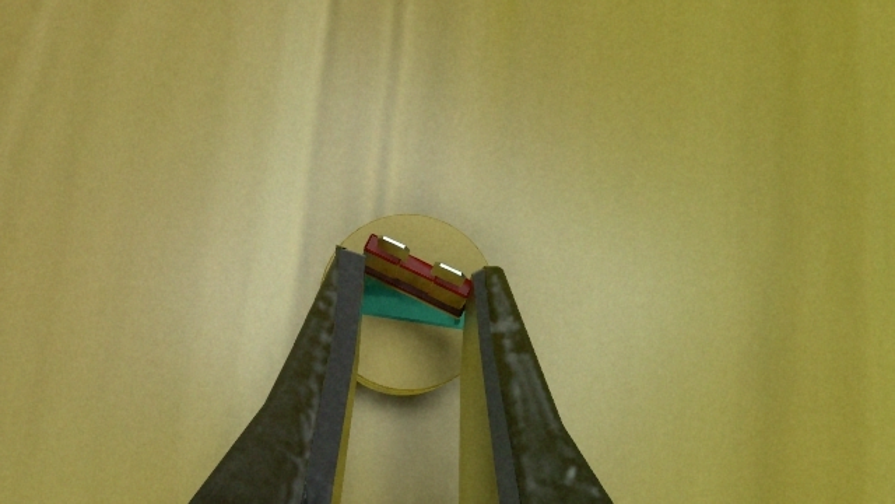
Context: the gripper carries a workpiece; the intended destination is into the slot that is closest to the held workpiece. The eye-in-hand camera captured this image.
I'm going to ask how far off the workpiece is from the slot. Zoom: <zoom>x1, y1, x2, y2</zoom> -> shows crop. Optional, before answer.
<zoom>280, 200, 470, 390</zoom>
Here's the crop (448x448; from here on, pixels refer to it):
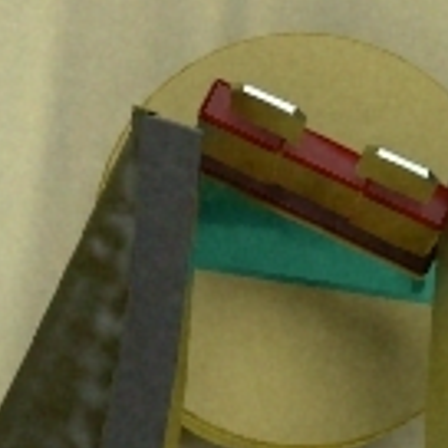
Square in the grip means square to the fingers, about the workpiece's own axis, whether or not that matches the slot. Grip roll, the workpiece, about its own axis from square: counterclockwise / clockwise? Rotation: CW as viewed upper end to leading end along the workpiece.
clockwise
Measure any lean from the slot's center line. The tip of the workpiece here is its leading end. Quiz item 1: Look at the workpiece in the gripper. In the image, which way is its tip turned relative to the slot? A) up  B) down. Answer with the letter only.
B
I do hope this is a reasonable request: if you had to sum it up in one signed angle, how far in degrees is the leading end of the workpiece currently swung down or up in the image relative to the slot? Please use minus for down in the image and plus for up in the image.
-2°
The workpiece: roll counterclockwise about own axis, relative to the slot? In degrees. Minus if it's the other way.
-17
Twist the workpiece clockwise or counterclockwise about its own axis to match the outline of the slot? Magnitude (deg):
counterclockwise, 17°
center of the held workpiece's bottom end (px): [316, 190]
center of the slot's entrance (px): [304, 235]
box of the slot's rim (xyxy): [172, 176, 434, 295]
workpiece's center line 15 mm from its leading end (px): [331, 145]
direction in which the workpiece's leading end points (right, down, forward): [-0.10, 0.23, 0.97]
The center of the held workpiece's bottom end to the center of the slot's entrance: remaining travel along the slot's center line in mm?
Hard to tell when looking along the axis: roughly 8 to 26 mm. A look from the side would help.
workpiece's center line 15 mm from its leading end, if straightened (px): [332, 152]
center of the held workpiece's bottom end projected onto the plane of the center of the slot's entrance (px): [298, 235]
